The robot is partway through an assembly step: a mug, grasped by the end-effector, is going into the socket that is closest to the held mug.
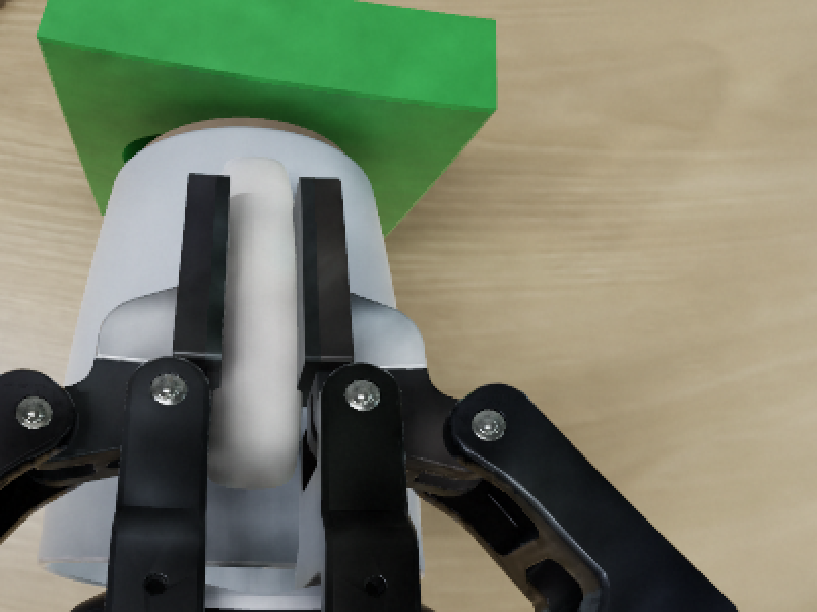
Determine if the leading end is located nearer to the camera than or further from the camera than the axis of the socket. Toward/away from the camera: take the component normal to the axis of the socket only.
nearer
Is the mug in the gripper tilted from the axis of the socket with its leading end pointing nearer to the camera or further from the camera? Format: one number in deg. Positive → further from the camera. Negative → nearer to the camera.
16.8
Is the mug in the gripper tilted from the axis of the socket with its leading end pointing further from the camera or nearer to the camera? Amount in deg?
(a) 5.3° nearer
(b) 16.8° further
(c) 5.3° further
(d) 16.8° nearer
b
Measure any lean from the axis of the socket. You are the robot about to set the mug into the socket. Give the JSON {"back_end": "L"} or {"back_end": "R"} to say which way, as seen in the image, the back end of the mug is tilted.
{"back_end": "R"}
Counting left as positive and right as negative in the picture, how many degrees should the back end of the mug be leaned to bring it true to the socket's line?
6.4°
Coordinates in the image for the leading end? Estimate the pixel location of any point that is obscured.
(243, 185)
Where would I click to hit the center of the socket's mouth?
(238, 179)
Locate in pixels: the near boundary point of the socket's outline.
(244, 138)
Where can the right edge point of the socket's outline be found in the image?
(354, 195)
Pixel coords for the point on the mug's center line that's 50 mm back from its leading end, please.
(239, 329)
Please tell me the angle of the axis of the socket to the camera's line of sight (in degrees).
71.8°
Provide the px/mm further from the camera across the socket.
0.9
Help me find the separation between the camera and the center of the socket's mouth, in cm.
28.9 cm
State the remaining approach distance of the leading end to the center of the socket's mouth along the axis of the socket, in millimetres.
12.2 mm
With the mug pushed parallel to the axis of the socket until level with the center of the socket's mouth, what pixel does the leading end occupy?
(249, 150)
